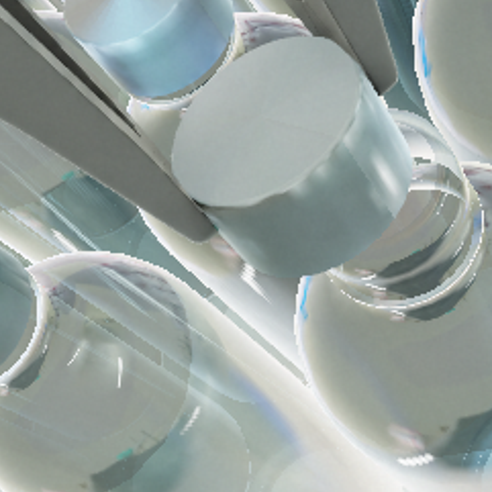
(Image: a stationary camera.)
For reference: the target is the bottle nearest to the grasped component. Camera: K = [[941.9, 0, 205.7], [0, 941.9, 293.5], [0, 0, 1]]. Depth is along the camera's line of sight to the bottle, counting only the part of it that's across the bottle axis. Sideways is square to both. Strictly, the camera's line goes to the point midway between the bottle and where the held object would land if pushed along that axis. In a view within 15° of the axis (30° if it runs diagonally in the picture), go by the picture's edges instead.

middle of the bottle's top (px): x=367, y=180
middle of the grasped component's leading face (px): x=317, y=192
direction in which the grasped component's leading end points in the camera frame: [0.52, 0.50, 0.69]
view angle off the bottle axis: 34°
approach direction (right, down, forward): [0.43, 0.37, 0.82]
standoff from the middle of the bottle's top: 6 mm
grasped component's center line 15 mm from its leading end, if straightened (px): x=278, y=138
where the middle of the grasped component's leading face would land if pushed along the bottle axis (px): x=331, y=211
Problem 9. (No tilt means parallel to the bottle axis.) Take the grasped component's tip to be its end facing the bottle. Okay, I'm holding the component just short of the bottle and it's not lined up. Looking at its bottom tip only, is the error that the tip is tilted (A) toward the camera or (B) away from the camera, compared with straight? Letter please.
A
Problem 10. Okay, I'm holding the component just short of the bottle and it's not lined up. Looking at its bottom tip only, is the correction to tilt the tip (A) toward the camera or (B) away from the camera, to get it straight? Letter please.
B
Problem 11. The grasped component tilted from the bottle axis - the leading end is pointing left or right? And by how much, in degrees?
right, 1°
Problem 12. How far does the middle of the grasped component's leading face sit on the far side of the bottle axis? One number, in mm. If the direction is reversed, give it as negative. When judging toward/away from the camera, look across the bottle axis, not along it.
-1
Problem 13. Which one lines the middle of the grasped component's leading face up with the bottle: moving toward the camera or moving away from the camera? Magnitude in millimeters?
away, 1 mm
